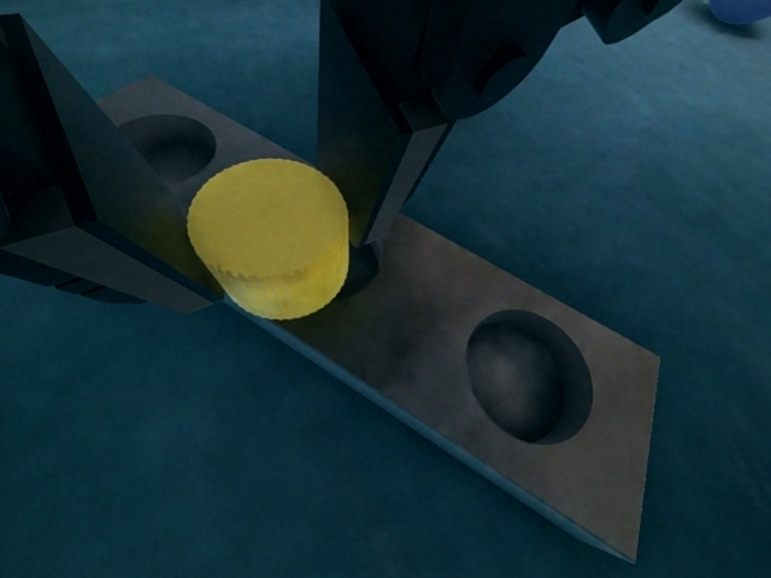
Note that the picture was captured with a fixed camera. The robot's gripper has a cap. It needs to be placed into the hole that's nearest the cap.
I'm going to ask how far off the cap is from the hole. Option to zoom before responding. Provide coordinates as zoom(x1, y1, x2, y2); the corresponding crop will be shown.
zoom(50, 80, 420, 450)
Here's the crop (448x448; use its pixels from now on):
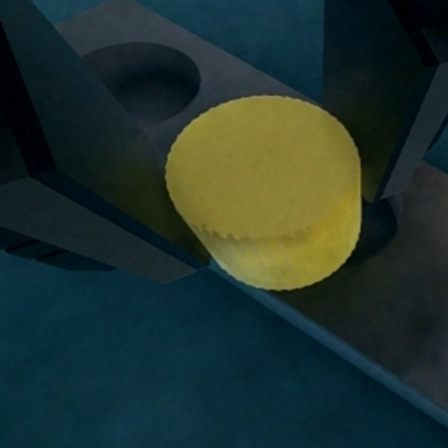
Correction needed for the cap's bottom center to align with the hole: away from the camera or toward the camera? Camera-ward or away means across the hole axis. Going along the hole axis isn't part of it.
Away
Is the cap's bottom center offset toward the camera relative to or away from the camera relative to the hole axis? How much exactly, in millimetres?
Toward, 4 mm
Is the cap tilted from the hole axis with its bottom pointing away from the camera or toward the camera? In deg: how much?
0°
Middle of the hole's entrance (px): [331, 202]
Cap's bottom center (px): [287, 222]
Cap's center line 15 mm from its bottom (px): [271, 176]
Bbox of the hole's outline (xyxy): [255, 148, 401, 267]
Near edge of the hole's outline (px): [346, 265]
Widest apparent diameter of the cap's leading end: 154 px
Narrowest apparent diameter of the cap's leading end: 125 px
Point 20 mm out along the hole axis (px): [323, 135]
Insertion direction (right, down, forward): [-0.12, 0.45, 0.89]
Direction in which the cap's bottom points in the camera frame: [-0.12, 0.44, 0.89]
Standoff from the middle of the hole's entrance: 1 mm
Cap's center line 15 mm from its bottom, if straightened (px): [271, 175]
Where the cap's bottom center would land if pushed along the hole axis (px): [288, 225]
